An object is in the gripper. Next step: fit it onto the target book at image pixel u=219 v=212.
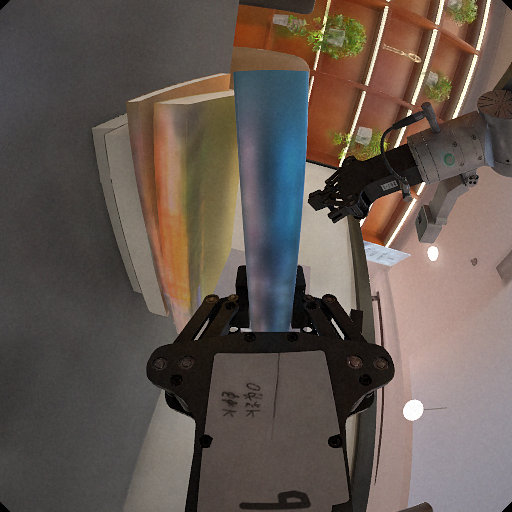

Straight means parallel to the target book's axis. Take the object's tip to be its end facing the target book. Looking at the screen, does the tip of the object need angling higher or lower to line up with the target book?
Higher
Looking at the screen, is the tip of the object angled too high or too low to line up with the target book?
Too low
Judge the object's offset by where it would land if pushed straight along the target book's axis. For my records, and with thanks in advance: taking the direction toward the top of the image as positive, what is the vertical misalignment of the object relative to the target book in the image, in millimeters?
-17 mm
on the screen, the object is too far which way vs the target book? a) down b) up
a
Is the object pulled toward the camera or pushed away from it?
pulled
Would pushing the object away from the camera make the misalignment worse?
No
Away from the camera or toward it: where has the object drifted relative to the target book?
Toward it
